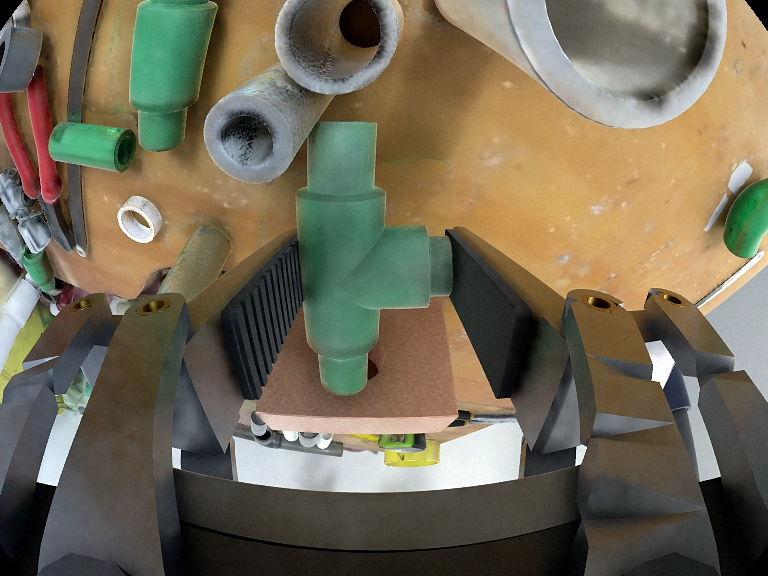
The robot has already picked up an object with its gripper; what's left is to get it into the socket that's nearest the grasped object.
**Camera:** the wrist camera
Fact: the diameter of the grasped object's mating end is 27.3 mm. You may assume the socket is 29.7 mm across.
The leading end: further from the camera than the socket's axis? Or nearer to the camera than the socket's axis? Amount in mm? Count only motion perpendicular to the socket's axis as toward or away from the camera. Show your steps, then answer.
Leading end at [343, 379], socket at [353, 353]
Gap along the axis ≈ 5.6 mm
Pushed straight in, it lands at [344, 383]
Its miss has a component of 30.0 px nearer to the camera
Scale that way ≈ 2.0 px/mm
Offset = 30.0 / 2.0 = 15.0 mm
=> 15.0 mm nearer
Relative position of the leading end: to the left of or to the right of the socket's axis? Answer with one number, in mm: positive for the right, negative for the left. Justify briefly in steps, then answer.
Leading end at [343, 379], socket at [353, 353]
Gap along the axis ≈ 5.6 mm
Pushed straight in, it lands at [344, 383]
Its miss has a component of 9.2 px to the left
Scale that way ≈ 2.2 px/mm
Offset = 9.2 / 2.2 = 4.2 mm
=> -4.2
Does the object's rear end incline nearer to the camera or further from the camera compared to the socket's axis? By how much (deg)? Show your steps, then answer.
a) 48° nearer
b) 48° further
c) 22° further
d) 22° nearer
Leading end at [343, 379]
50 mm back along its center line: [339, 275]
If it were straight, that would be at [341, 316]
The difference has a component of 47.2 px further from the camera
At about 2.55 px/mm, that's 47.2 / 2.55 = 18.5 mm
Its rear end leans asin(18.5 / 50) = 22° that way, so its leading end points nearer to the camera
=> c
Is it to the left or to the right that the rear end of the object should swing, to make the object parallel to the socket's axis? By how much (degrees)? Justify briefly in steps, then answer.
Leading end at [343, 379]
50 mm back along its center line: [339, 275]
If it were straight, that would be at [341, 316]
The difference has a component of 2.8 px to the left
At about 3.17 px/mm, that's 2.8 / 3.17 = 0.9 mm
Its rear end leans asin(0.9 / 50) = 1° that way, so its leading end points to the right
=> 1° right
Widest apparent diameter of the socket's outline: 64 px
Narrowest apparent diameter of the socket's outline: 57 px
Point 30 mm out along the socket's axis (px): [353, 319]
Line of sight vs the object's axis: 43°
